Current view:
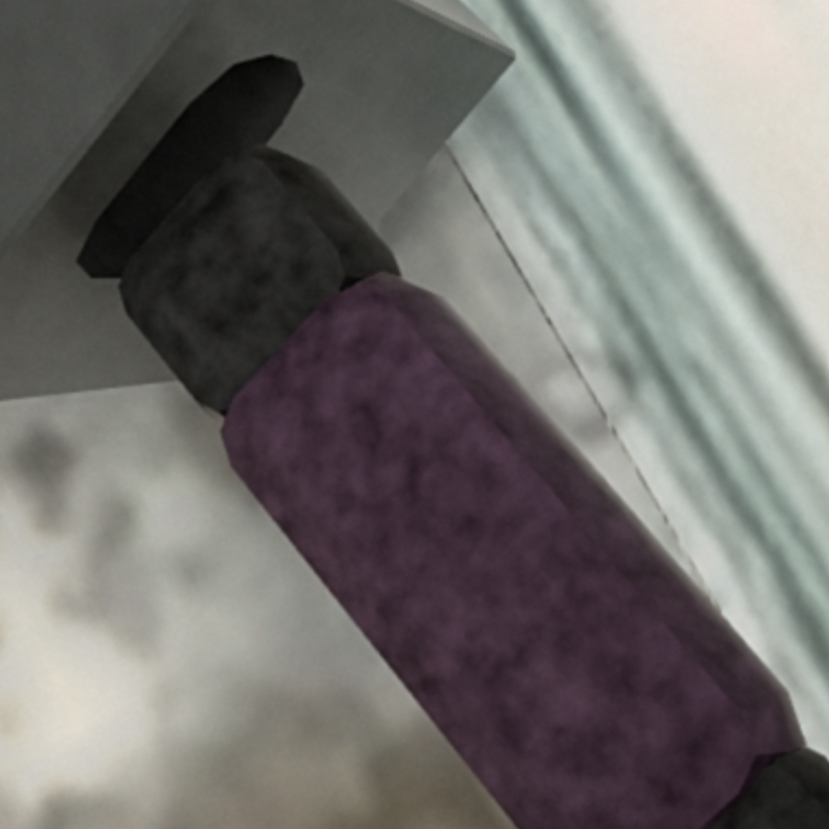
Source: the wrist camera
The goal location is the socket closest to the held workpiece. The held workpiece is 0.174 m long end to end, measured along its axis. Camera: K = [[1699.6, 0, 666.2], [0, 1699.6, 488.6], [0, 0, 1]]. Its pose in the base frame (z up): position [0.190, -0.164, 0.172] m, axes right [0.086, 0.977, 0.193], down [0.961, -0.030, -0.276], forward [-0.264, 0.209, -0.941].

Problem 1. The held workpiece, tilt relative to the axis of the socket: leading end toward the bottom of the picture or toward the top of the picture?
up

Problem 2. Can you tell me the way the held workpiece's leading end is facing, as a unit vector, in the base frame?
[-0.82, -0.55, -0.15]

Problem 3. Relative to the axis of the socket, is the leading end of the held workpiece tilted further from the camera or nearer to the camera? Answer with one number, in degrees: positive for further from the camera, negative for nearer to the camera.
+11

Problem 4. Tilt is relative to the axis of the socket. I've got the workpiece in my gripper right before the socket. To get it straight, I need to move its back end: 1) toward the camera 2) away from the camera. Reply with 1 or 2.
2

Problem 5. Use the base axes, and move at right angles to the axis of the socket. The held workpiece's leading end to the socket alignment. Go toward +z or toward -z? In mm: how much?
+z, 3 mm

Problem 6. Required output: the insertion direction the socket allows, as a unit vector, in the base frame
[-0.74, -0.67, 0.00]

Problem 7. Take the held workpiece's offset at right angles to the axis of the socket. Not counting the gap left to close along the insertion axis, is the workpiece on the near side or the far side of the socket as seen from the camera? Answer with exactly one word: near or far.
far

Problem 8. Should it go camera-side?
Yes.

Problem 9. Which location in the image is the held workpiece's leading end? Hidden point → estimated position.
[200, 212]

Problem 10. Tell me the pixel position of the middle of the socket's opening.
[193, 170]

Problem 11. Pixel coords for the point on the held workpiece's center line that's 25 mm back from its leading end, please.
[395, 450]

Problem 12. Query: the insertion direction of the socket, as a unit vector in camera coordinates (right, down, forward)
[-0.72, -0.69, 0.05]

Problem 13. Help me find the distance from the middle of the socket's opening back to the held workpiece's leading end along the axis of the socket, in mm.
2 mm

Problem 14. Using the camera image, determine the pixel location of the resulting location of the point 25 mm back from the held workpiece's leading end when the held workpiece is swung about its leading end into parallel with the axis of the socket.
[433, 437]

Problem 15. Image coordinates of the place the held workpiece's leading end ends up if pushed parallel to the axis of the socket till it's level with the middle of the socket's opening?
[184, 196]

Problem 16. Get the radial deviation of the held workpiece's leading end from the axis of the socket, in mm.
3 mm
